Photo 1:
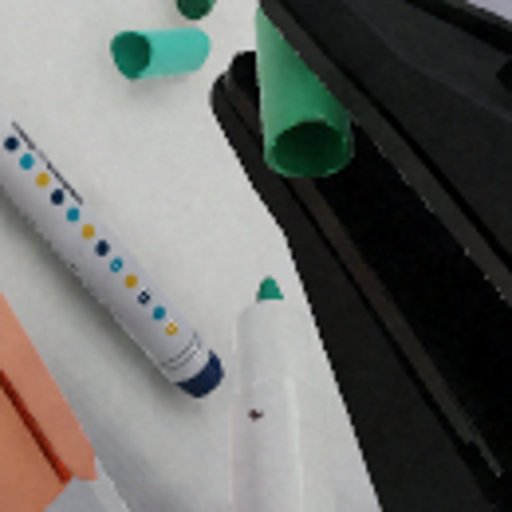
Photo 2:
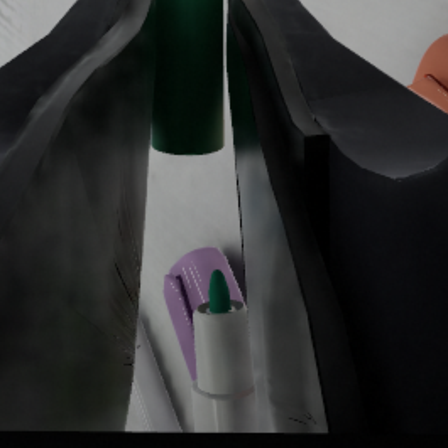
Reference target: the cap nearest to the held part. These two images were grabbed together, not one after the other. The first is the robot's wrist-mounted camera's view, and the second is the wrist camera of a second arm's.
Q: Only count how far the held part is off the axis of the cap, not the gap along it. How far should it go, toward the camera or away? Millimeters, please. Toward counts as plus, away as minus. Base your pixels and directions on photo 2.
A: +5.3 mm
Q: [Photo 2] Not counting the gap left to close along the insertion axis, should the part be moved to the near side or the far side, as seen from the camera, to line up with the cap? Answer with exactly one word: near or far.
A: near
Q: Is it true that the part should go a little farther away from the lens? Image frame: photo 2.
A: No
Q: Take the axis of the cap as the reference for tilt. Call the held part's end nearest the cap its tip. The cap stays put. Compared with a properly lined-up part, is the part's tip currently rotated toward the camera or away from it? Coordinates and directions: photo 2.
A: The tip is rotated 2.5° away from the camera.
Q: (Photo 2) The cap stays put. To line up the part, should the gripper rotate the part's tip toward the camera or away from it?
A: Rotate the tip 2.5° toward the camera.
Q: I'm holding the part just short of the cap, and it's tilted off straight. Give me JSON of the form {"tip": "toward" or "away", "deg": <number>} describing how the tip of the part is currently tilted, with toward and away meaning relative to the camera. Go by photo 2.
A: {"tip": "away", "deg": 2.5}
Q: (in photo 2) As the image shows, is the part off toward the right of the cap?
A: Yes
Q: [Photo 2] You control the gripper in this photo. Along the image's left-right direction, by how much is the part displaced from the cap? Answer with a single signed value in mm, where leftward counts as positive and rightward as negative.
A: -4.8 mm
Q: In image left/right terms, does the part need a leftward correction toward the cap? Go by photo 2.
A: Yes
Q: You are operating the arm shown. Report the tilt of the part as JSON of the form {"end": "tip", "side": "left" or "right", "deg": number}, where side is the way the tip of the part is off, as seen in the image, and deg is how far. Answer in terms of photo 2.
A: {"end": "tip", "side": "left", "deg": 5.2}
